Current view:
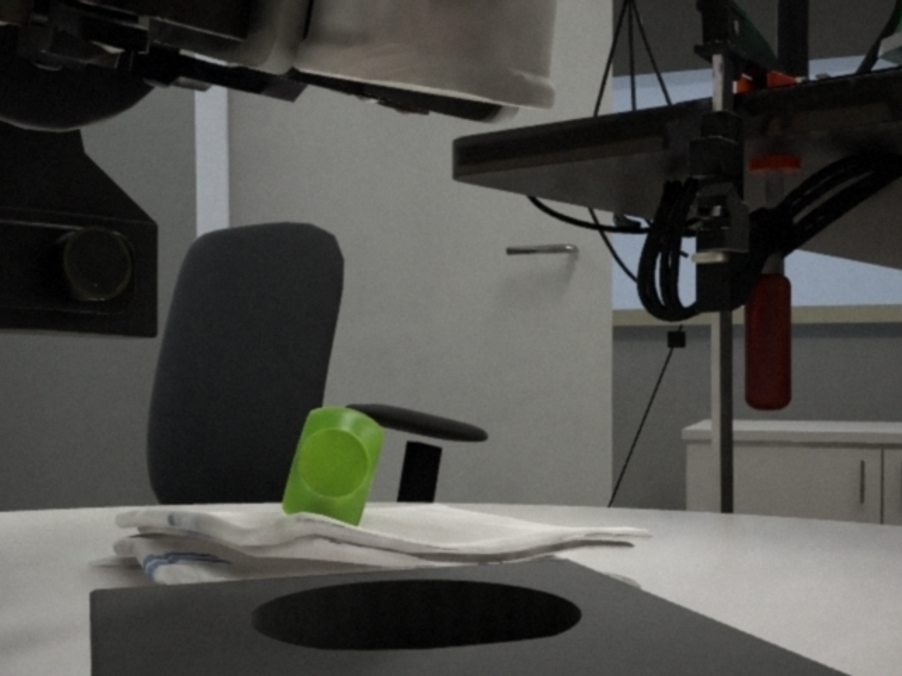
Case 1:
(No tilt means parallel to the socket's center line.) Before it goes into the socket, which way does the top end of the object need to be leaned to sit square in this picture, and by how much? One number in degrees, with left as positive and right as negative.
9°

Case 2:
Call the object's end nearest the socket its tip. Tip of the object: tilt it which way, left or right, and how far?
9° to the right

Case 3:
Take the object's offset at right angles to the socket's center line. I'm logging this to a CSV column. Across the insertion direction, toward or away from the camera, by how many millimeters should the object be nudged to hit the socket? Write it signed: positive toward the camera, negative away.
27.7

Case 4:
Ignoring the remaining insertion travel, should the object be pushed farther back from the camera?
No.

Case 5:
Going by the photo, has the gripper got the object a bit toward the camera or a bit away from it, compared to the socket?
A bit away from the camera, 27.7 mm.

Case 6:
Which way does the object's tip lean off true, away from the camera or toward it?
Away

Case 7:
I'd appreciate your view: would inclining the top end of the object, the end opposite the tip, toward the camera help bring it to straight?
No

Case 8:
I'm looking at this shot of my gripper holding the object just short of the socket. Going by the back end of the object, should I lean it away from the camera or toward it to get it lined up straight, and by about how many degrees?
Away from the camera, 13°
